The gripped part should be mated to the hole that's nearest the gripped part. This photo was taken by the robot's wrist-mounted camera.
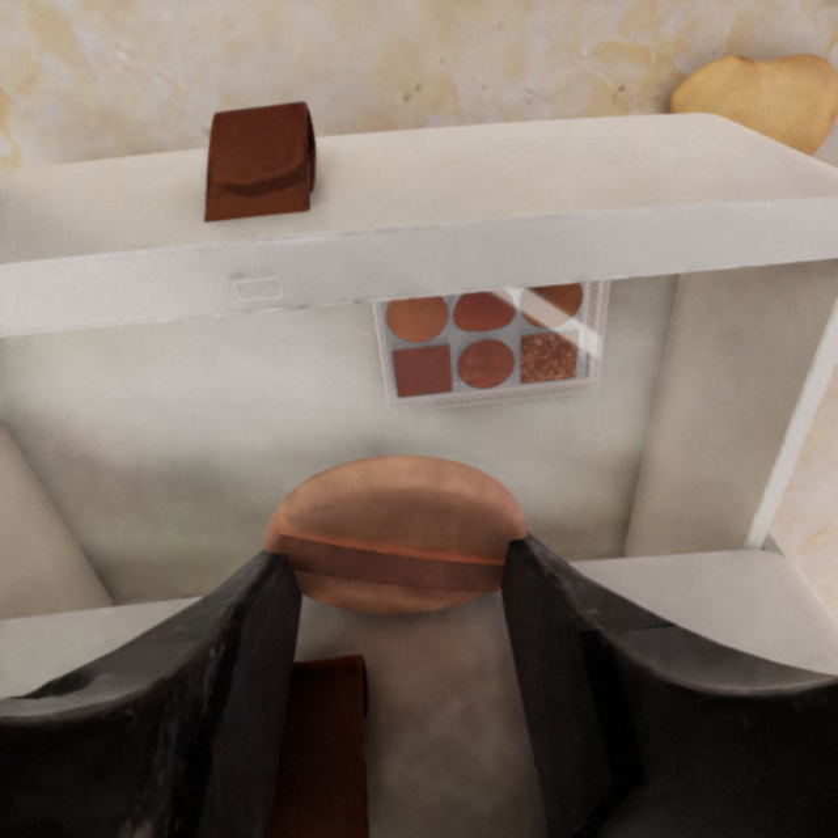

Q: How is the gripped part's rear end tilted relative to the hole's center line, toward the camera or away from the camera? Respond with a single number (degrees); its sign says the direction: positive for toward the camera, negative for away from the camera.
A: -10.8
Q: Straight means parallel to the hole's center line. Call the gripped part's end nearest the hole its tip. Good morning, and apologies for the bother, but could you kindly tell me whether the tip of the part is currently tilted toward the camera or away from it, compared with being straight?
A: Toward
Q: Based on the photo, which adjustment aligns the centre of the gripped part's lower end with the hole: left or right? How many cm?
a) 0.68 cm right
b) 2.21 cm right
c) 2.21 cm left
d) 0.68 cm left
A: c
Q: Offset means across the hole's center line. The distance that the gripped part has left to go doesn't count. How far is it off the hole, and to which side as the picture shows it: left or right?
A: 22.1 mm to the right
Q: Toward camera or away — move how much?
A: 5.8 mm toward the camera.
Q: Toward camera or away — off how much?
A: 5.8 mm away from the camera.
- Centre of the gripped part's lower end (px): [399, 527]
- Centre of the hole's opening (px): [305, 472]
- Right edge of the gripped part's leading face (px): [519, 528]
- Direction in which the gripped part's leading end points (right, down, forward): [-0.05, -0.75, 0.66]
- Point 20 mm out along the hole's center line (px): [298, 536]
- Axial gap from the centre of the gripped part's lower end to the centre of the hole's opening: 1.18 cm
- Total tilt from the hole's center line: 10.8°
